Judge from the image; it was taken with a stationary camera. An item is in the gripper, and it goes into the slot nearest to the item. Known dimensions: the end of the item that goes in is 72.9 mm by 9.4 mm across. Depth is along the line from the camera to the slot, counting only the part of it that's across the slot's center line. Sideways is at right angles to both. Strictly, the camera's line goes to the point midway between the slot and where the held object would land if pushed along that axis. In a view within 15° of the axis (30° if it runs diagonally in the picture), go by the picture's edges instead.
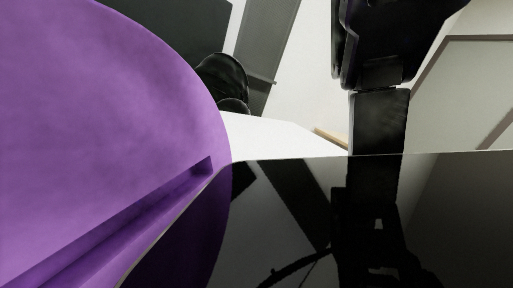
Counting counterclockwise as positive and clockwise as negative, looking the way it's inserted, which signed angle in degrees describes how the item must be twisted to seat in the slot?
-2°
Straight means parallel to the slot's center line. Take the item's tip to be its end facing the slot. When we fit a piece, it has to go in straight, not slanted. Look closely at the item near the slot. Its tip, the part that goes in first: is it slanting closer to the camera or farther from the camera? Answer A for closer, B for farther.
A
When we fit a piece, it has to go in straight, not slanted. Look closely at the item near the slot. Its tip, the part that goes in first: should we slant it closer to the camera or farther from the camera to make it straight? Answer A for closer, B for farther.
B
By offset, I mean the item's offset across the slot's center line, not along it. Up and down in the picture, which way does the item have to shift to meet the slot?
Up
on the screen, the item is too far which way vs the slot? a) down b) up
a
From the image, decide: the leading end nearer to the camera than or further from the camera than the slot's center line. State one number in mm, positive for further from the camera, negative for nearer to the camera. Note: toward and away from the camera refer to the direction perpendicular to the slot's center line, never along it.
2
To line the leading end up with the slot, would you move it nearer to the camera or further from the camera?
Nearer
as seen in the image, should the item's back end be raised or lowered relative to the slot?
it should be lowered.
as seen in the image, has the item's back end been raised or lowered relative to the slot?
it's been raised.
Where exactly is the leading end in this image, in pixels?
(192, 210)
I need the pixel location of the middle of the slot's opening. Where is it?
(161, 201)
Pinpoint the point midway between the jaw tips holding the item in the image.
(436, 255)
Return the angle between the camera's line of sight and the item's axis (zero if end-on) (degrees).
57°
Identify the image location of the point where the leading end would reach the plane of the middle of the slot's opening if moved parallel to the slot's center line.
(163, 208)
